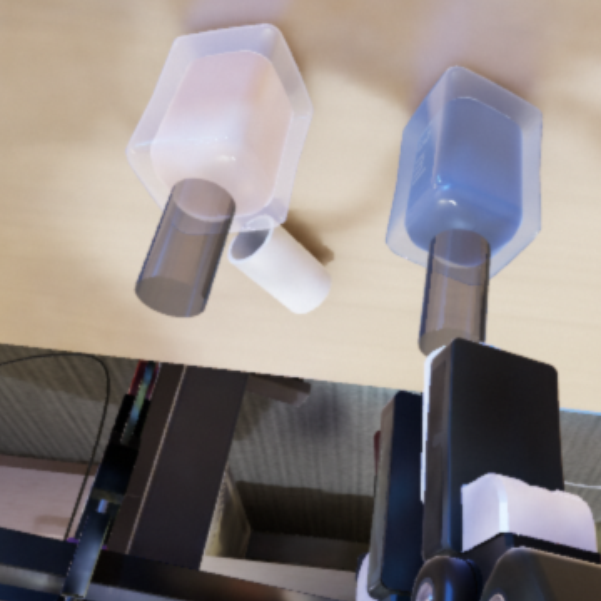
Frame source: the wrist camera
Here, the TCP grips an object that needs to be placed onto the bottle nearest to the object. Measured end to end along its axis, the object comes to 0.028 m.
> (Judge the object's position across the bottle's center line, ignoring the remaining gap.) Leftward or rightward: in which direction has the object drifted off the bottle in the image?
Rightward
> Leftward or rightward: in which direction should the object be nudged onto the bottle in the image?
Leftward
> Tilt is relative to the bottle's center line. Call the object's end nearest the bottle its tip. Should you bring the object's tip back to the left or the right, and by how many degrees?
The right, 3°
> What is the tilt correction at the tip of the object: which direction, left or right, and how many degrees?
Right, 3°
